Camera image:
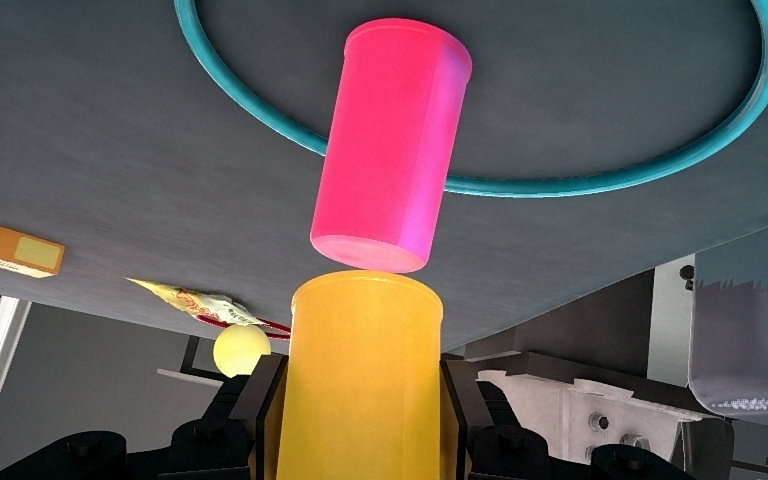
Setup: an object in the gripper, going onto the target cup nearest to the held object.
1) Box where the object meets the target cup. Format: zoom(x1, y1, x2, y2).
zoom(110, 80, 510, 480)
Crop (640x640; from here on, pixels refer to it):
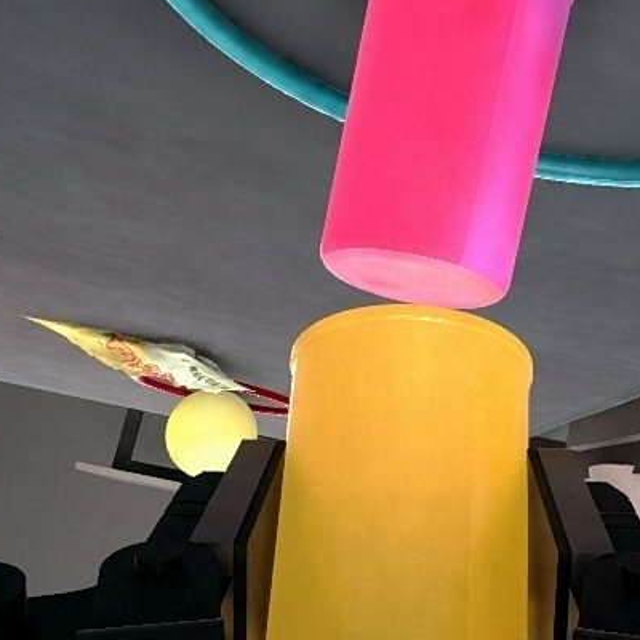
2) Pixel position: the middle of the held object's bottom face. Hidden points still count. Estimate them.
(412, 365)
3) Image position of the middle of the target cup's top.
(411, 284)
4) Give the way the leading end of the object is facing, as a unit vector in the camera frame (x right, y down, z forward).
[0.04, -0.83, 0.55]
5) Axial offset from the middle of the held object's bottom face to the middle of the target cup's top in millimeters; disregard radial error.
10 mm
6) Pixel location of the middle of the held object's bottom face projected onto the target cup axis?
(398, 348)
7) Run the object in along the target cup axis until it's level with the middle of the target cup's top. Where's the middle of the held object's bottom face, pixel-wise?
(424, 305)
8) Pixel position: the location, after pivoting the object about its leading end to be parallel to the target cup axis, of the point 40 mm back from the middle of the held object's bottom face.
(357, 634)
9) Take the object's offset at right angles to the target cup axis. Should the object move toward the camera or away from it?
toward
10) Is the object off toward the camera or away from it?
away
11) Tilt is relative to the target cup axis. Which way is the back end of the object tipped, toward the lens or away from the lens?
Toward the lens
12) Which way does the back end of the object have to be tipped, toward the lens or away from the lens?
Away from the lens
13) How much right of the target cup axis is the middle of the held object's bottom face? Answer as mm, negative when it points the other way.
2
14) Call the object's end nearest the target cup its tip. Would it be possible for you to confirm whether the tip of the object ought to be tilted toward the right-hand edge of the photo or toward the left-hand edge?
It ought to be tilted toward the right-hand edge.
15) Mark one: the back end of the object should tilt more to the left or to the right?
left
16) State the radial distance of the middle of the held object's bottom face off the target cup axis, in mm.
12 mm
